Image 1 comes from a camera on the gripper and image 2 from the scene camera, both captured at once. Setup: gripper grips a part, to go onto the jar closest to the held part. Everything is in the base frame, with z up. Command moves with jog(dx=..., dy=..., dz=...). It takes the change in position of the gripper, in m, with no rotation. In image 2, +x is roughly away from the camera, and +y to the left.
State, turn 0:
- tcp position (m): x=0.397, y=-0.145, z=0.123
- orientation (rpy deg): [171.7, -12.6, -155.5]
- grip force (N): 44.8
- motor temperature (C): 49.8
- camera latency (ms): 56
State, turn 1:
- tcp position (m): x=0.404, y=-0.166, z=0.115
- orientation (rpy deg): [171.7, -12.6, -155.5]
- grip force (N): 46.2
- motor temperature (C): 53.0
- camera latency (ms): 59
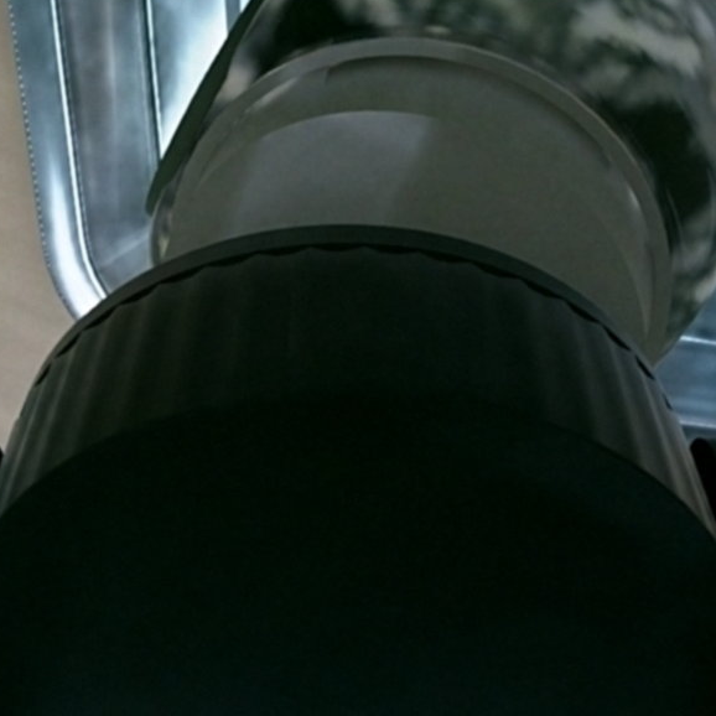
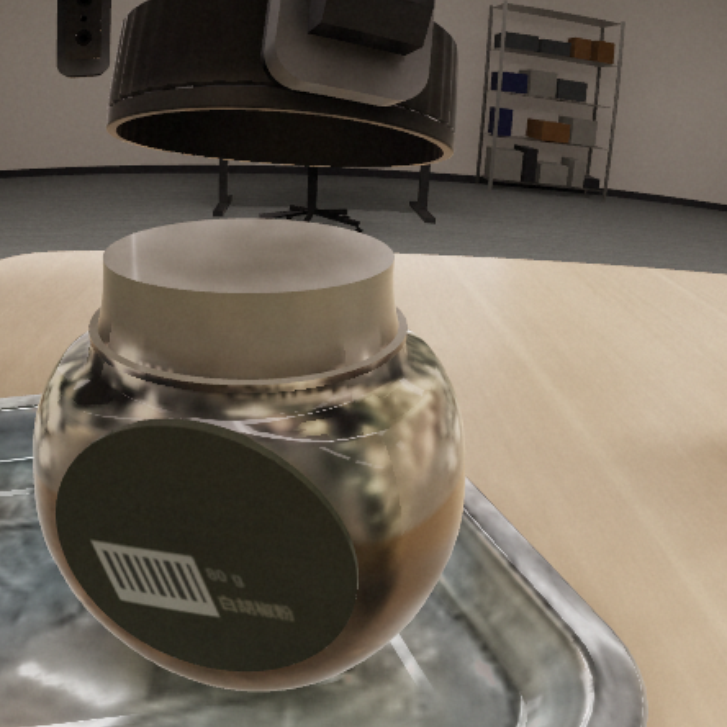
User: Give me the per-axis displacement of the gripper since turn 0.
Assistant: x=0.007, y=-0.021, z=-0.008

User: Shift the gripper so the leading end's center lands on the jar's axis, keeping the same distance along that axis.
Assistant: jog(dx=-0.002, dy=0.005, dz=0.000)
